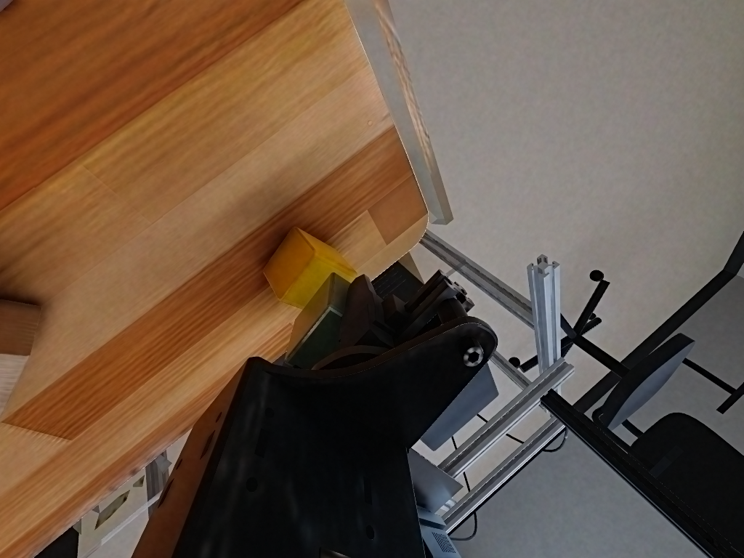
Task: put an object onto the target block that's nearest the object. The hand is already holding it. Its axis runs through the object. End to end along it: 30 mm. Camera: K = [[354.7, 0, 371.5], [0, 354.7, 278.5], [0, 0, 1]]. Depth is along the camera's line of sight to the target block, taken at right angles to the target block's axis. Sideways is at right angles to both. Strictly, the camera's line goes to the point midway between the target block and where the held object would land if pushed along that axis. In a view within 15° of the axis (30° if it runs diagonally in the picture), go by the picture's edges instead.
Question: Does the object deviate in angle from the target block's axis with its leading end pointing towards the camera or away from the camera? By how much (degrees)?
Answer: Away, 23 degrees
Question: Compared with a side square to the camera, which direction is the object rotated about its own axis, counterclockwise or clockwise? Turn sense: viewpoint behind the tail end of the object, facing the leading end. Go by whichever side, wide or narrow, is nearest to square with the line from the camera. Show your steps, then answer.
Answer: Across its leading end, its midline runs from [312, 295] to [367, 329]
Square to the camera, that would run from [306, 312] to [374, 313]
So it's rolled about 34° clockwise
So: Clockwise
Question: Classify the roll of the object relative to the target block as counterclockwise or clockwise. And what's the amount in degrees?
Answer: Counterclockwise, 3 degrees
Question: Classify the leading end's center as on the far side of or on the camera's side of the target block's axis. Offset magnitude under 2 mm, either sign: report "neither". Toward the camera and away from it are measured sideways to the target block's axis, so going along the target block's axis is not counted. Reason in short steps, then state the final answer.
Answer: Leading end at [341, 313], target block at [321, 288]
Gap along the axis ≈ 19.9 mm
Pushed straight on, it lands at [322, 288]
Its miss has a component of 0.6 px away from the camera
Scale that way ≈ 1.56 px/mm
Offset = 0.6 / 1.56 = 0.4 mm
So: neither
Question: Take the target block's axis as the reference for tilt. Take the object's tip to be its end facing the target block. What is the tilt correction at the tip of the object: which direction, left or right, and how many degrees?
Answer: Left, 18°
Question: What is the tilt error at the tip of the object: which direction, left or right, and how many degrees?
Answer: Right, 18°
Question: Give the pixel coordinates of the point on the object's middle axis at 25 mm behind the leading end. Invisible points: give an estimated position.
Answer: [340, 346]
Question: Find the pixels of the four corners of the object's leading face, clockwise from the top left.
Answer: [332, 269], [388, 306], [348, 351], [293, 319]
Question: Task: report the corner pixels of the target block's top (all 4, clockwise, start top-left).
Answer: [315, 252], [359, 276], [326, 319], [279, 302]
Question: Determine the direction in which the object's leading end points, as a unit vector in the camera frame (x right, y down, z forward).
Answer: [-0.06, -0.41, 0.91]
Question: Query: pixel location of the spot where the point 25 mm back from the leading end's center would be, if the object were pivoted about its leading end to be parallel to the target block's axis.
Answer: [369, 351]
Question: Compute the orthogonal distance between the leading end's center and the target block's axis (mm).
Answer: 0.6 mm
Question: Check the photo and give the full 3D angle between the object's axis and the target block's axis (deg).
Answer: 29 degrees
